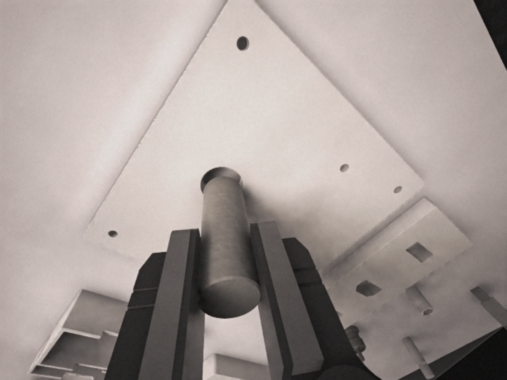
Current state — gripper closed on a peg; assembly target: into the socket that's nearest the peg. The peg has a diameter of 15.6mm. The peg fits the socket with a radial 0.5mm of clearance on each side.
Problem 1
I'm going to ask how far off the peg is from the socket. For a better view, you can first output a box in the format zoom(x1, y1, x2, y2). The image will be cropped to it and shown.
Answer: zoom(140, 130, 330, 320)
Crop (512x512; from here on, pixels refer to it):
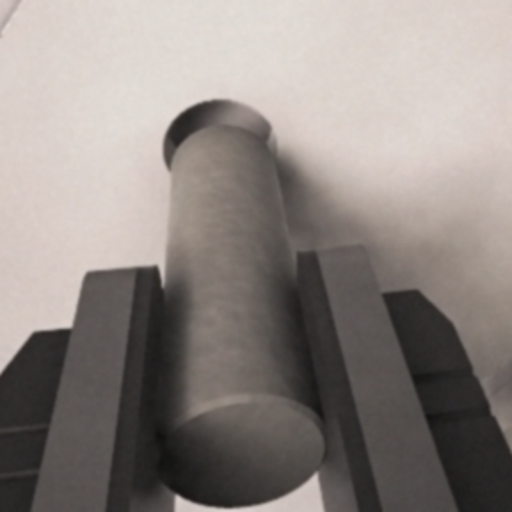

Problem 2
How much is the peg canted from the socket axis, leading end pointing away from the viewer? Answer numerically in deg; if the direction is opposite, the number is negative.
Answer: 1.1

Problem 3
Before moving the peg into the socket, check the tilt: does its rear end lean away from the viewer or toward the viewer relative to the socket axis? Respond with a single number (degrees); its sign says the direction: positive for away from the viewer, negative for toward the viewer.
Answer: -1.1

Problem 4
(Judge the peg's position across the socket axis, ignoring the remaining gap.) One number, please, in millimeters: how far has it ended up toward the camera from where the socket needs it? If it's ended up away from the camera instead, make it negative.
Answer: -2.9 mm

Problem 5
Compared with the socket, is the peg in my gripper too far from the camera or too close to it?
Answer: It's too far from the camera.

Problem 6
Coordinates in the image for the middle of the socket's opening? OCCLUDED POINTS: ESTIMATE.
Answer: (221, 151)

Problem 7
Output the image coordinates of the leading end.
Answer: (223, 168)

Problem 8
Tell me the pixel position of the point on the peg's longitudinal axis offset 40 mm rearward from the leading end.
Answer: (237, 377)

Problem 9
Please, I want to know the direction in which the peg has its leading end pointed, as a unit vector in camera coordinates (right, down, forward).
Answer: [-0.14, -0.51, 0.85]

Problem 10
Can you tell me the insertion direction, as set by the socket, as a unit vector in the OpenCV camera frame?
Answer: [-0.13, -0.53, 0.84]

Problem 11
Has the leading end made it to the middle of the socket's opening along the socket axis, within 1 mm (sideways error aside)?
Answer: Yes

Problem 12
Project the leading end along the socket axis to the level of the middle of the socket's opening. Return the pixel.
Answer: (223, 167)

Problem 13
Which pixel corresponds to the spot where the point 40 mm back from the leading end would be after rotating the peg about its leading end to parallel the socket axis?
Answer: (231, 383)
